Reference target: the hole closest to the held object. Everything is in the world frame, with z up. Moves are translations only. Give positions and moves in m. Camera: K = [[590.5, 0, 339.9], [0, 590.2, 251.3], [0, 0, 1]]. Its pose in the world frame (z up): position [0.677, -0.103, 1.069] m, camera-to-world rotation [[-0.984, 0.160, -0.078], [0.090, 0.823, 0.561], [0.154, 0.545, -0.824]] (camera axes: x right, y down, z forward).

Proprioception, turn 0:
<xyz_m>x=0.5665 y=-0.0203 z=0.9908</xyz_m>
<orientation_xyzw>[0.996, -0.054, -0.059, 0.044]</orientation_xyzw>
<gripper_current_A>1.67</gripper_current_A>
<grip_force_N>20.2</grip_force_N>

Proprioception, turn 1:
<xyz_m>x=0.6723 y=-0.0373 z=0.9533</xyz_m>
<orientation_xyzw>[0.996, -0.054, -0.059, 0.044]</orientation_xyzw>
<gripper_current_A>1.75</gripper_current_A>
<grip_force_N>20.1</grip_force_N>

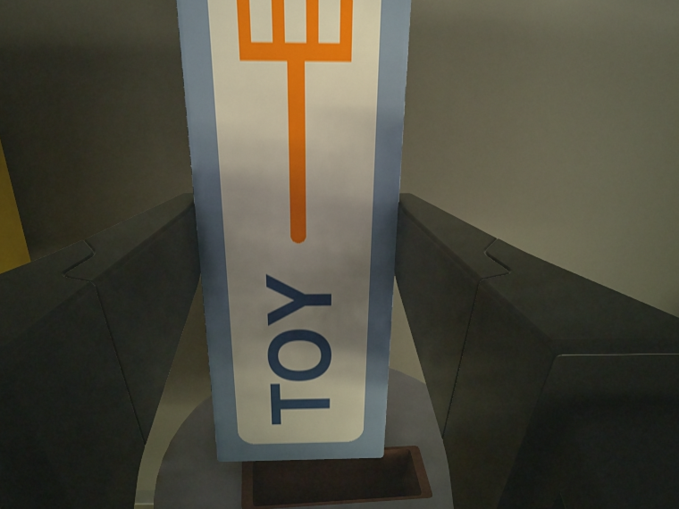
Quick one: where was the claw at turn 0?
x=0.5665 y=-0.0203 z=0.9908
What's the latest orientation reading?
[0.996, -0.054, -0.059, 0.044]
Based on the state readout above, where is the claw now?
x=0.6723 y=-0.0373 z=0.9533
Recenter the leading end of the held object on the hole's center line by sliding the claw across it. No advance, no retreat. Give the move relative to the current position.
x=-0.0099 y=0.0017 z=0.0010
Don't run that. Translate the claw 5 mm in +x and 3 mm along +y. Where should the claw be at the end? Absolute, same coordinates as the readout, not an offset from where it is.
x=0.6773 y=-0.0343 z=0.9533
